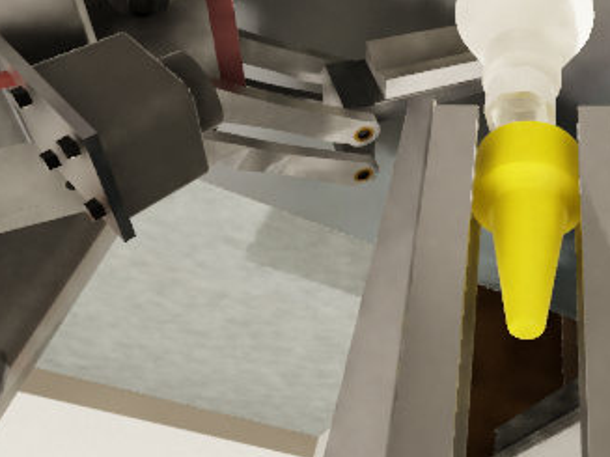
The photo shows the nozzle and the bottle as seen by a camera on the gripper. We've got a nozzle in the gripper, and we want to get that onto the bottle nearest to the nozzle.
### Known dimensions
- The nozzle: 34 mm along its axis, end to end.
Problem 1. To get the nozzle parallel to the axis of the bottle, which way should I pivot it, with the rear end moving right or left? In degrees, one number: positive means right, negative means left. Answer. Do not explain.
-0.1
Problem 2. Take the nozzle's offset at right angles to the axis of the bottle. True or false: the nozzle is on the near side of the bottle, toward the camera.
True
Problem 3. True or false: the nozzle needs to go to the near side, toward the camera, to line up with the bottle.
False
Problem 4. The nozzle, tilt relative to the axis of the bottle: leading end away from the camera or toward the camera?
away
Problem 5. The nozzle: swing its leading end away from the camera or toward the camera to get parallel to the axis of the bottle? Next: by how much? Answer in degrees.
toward, 4.3 deg
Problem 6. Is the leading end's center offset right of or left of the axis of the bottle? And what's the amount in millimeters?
right, 2 mm
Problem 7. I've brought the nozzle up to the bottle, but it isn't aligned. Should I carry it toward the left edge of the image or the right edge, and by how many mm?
The left edge, 2 mm
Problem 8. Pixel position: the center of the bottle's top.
[520, 117]
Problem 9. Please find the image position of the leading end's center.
[529, 159]
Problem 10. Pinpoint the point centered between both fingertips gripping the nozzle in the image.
[528, 139]
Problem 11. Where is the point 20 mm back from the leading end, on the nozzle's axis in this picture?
[527, 248]
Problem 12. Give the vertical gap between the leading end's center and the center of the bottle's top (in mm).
16 mm
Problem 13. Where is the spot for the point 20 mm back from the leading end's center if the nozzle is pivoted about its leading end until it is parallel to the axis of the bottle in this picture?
[527, 254]
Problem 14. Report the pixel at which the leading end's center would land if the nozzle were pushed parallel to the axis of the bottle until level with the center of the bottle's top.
[530, 100]
